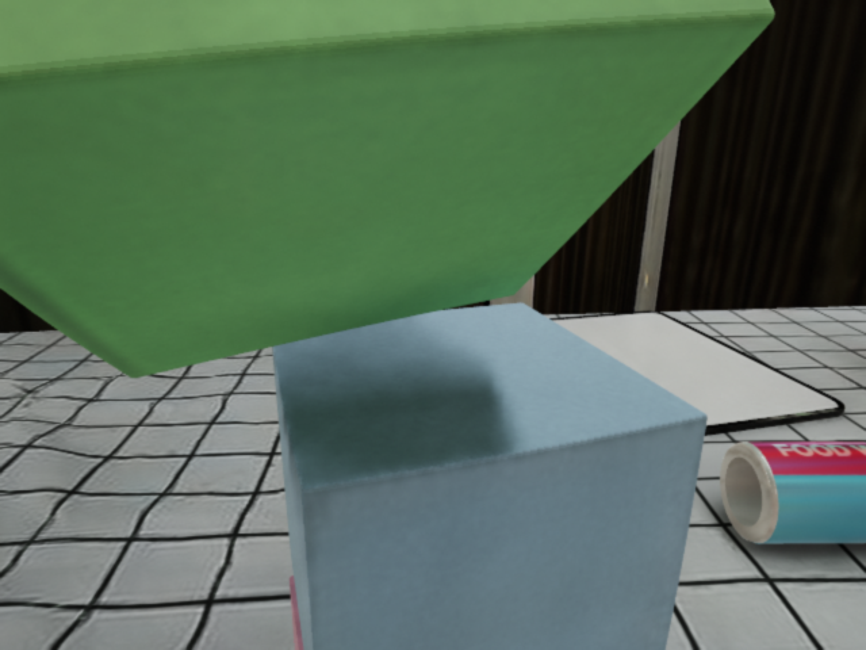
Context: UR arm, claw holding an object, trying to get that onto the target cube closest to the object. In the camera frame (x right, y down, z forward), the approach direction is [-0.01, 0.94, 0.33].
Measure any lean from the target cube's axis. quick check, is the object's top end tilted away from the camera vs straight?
yes

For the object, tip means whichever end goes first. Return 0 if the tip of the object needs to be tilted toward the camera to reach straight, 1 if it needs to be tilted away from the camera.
1

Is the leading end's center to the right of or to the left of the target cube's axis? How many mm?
left, 15.4 mm

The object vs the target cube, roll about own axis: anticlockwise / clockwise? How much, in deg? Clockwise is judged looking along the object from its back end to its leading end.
clockwise, 2.2°

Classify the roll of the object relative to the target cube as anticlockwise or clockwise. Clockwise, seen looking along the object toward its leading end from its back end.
clockwise

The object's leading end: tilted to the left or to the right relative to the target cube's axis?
right

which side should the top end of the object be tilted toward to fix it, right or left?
right

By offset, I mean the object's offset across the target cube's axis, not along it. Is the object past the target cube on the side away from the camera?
No

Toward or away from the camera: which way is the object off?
Toward the camera

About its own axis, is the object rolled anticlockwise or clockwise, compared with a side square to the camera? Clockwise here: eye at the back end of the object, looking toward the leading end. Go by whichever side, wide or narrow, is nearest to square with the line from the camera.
anticlockwise

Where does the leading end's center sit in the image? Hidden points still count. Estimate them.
[354, 259]

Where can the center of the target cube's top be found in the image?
[451, 362]

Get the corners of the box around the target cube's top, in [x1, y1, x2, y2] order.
[265, 300, 716, 493]

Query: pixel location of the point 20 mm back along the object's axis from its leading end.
[318, 127]

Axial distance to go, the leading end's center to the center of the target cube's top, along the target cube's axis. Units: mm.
30.7 mm

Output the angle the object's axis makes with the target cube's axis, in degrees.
37.1°
